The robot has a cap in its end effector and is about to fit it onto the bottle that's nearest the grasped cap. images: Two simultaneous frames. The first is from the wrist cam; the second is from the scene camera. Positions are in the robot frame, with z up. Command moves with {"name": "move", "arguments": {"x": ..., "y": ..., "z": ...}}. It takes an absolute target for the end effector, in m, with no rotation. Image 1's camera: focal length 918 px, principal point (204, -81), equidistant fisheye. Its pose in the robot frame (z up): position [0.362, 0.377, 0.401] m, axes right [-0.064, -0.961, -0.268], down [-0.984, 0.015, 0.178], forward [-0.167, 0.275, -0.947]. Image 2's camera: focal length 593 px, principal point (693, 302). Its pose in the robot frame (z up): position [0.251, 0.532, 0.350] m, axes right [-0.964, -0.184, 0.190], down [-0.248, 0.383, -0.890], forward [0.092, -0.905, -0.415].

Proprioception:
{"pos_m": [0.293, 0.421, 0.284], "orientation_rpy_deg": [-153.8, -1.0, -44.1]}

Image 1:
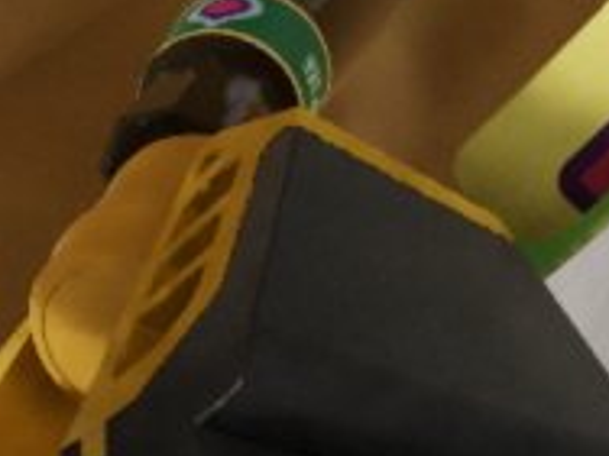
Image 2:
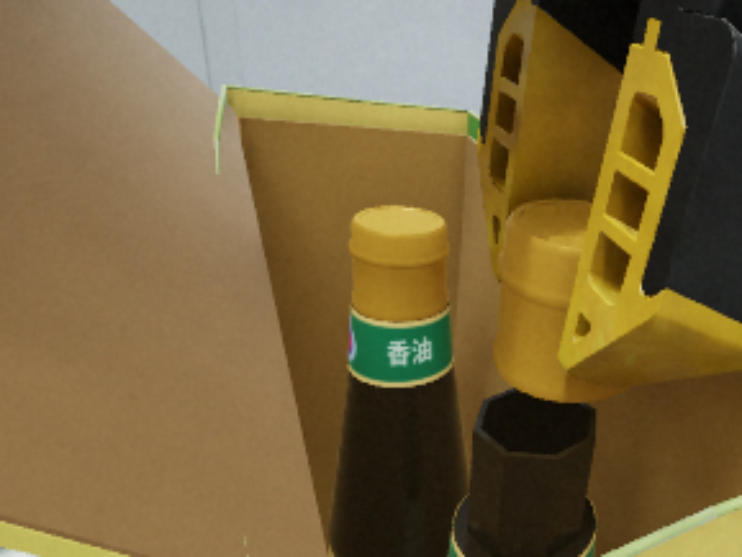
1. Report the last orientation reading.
[-153.8, -1.0, -44.1]
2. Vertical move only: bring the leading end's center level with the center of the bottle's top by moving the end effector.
{"name": "move", "arguments": {"x": 0.293, "y": 0.421, "z": 0.272}}
